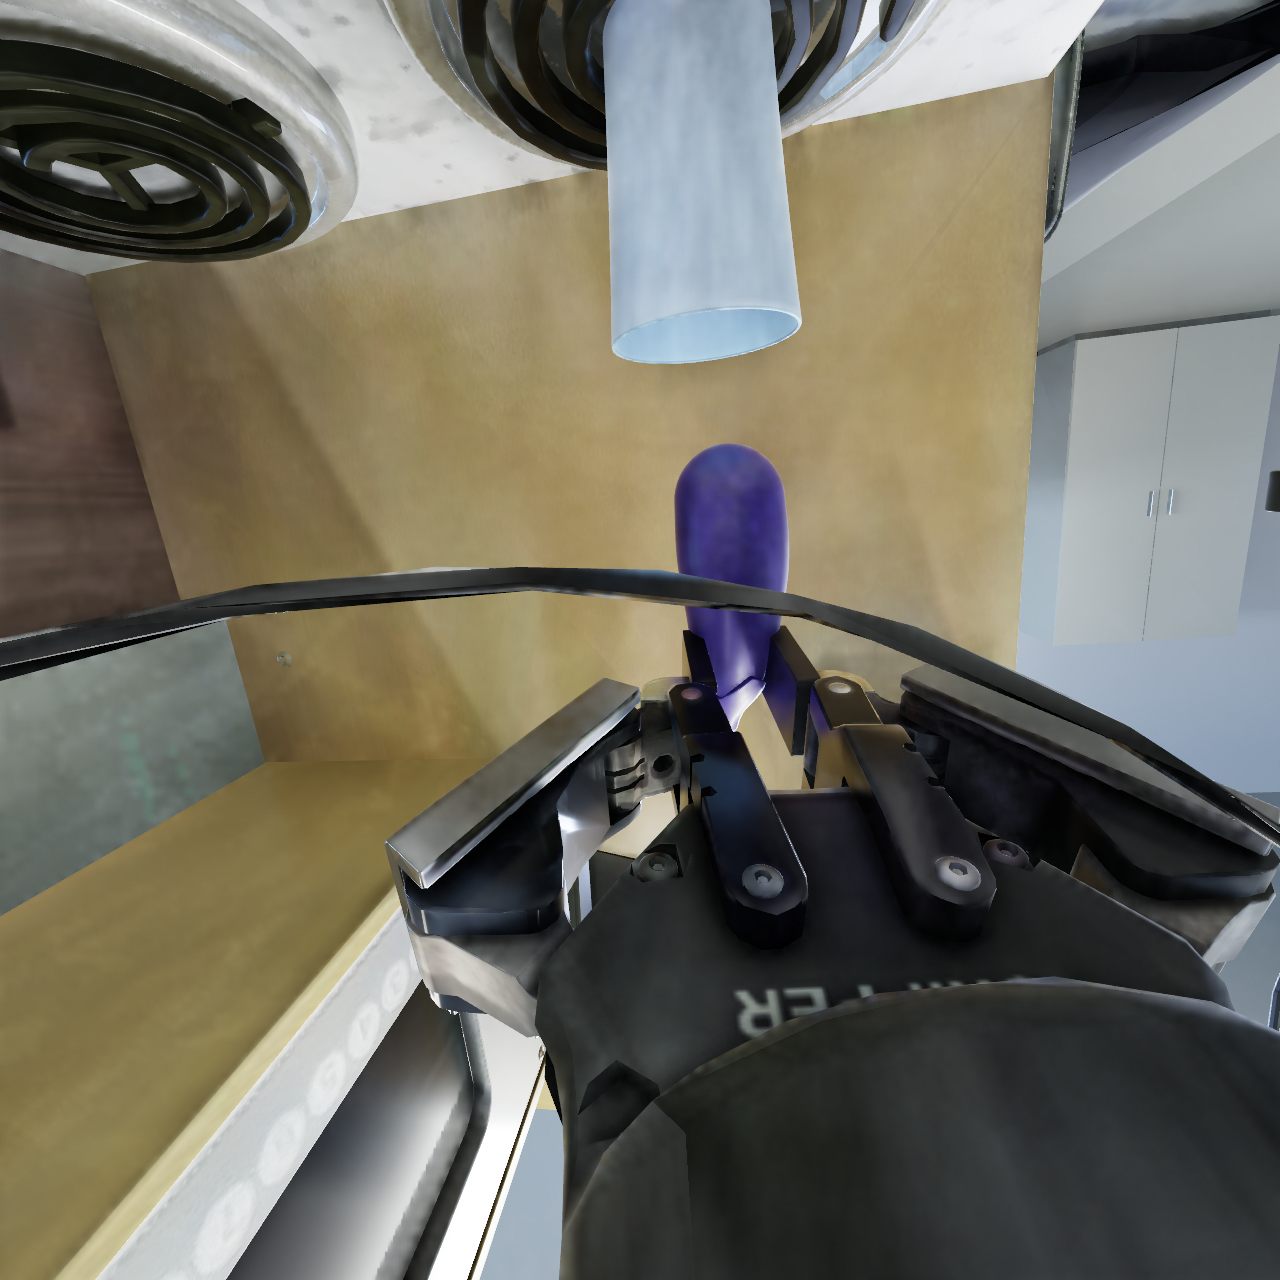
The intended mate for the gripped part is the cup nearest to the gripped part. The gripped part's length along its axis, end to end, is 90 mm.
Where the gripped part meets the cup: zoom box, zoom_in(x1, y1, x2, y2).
zoom_in(340, 200, 950, 810)
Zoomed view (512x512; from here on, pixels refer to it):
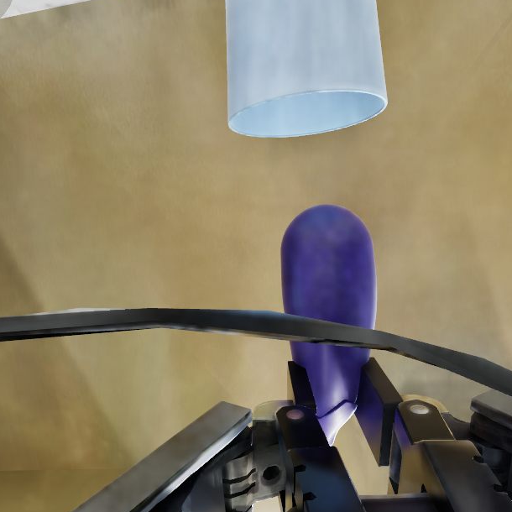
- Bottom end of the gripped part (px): x=322, y=204
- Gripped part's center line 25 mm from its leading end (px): x=326, y=282
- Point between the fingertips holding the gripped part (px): x=329, y=379
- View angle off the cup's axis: 77 degrees
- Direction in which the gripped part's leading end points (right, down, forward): [-0.10, -0.95, -0.31]
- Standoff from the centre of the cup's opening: 26.0 mm
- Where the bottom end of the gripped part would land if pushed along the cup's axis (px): x=317, y=115

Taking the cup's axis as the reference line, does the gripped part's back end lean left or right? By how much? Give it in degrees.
0 degrees

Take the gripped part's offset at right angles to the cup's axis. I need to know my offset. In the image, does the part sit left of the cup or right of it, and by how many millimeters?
Right of it, 3.5 mm

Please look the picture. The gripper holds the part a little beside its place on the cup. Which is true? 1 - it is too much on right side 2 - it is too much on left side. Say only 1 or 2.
1

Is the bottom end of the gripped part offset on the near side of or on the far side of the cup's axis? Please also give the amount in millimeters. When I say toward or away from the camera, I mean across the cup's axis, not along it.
0.4 mm to the near side
